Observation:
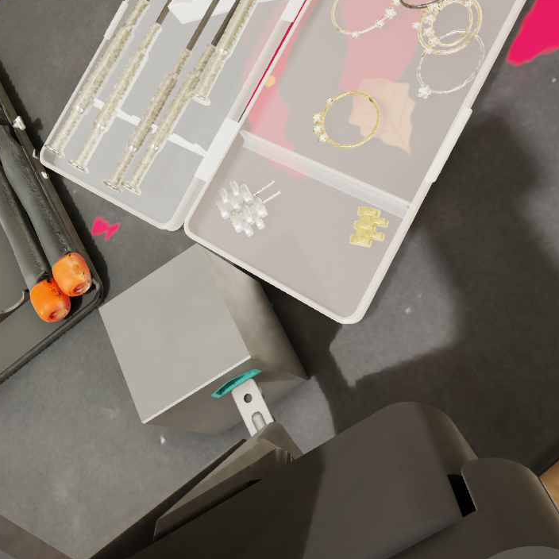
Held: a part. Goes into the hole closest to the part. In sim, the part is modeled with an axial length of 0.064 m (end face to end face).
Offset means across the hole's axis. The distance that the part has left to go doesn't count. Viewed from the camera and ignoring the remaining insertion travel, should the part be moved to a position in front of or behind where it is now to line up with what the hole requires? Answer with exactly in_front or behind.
behind
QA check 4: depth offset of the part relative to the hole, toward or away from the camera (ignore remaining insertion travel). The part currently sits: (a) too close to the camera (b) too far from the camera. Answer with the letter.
a
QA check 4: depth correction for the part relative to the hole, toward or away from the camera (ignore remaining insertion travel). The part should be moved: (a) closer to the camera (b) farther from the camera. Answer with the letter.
b
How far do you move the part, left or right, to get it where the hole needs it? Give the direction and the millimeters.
1.6 mm left
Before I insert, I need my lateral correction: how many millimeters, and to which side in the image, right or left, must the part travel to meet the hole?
1.6 mm, left
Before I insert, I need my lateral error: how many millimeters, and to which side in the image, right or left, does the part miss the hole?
1.6 mm, right
